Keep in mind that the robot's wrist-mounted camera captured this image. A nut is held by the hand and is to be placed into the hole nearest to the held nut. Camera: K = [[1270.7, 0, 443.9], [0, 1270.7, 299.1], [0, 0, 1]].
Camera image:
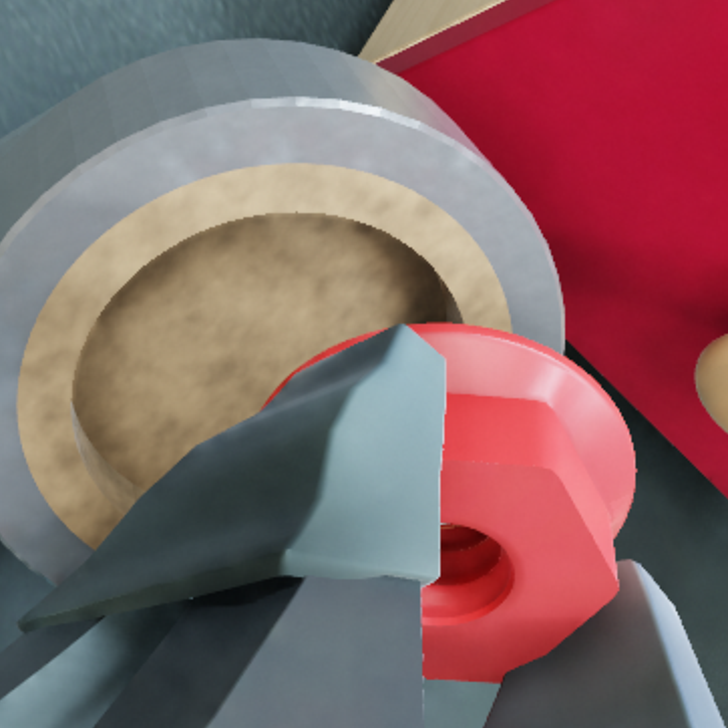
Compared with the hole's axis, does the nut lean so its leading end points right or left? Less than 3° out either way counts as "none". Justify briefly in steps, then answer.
Leading end at [440, 473]
10 mm back along its center line: [439, 554]
If it were straight, that would be at [474, 541]
The difference has a component of 37.8 px left
At about 11.6 px/mm, that's 37.8 / 11.6 = 3.3 mm
Its rear end leans asin(3.3 / 10) = 19° that way, so its leading end points right
=> right
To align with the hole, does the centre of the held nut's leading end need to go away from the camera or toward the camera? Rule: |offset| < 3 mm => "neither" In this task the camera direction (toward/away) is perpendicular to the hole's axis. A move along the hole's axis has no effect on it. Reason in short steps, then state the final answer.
Leading end at [440, 473], hole at [279, 395]
Gap along the axis ≈ 16.7 mm
Pushed straight in, it lands at [392, 380]
Its miss has a component of 32.3 px away from the camera
Scale that way ≈ 8.01 px/mm
Offset = 32.3 / 8.01 = 4.0 mm
=> toward
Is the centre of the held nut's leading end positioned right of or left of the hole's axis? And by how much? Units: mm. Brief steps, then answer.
Leading end at [440, 473], hole at [279, 395]
Gap along the axis ≈ 16.7 mm
Pushed straight in, it lands at [392, 380]
Its miss has a component of 109.1 px right
Scale that way ≈ 9.82 px/mm
Offset = 109.1 / 9.82 = 11.1 mm
=> right, 11.1 mm
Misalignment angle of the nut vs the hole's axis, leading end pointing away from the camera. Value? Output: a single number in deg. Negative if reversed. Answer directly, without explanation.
-1
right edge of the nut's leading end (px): [630, 434]
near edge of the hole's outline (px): [201, 231]
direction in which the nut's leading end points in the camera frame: [0.01, -0.59, 0.81]
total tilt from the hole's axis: 19°
